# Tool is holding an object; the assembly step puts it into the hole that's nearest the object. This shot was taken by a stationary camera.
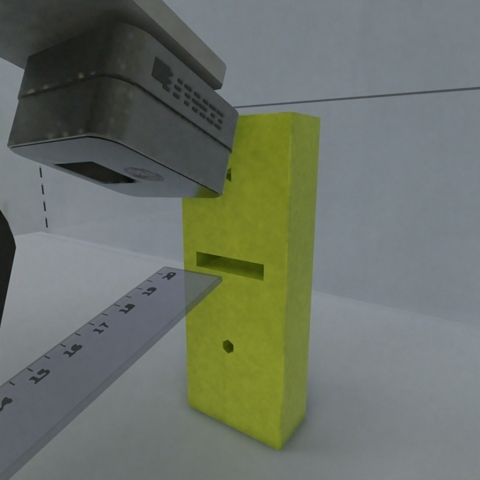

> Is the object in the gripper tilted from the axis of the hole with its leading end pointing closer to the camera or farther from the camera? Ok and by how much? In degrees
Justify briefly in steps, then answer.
If it were straight, the object would be seen about 45° from end-on
It's seen about 53° from end-on
Its back end leans 53 - 45 = 8° farther from the camera, so its leading end points closer to the camera
So: Closer, 8°
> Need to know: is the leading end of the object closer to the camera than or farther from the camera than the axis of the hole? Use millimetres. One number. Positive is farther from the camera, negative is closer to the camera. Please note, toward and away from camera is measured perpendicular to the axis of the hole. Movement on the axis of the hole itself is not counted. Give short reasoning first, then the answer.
Leading end at [192, 272], hole at [227, 265]
Gap along the axis ≈ 15.6 mm
Pushed straight in, it lands at [219, 262]
Its miss has a component of 7.4 px farther from the camera
Scale that way ≈ 1.98 px/mm
Offset = 7.4 / 1.98 = 3.7 mm
So: 3.7
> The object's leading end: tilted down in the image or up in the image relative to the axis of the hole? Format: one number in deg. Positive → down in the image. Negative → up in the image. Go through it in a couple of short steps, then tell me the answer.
Leading end at [192, 272]
50 mm back along its center line: [71, 371]
If it were straight, that would be at [57, 324]
The difference has a component of 49.7 px down in the image
At about 3.95 px/mm, that's 49.7 / 3.95 = 12.6 mm
Its back end leans asin(12.6 / 50) = 15° that way, so its leading end points up in the image
So: -15
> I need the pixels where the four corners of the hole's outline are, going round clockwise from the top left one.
[196, 251], [263, 264], [263, 280], [196, 266]
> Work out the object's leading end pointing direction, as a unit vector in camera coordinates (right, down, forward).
[0.54, -0.45, 0.72]
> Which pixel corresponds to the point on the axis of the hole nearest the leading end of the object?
[201, 276]
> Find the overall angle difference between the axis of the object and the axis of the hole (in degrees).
16°
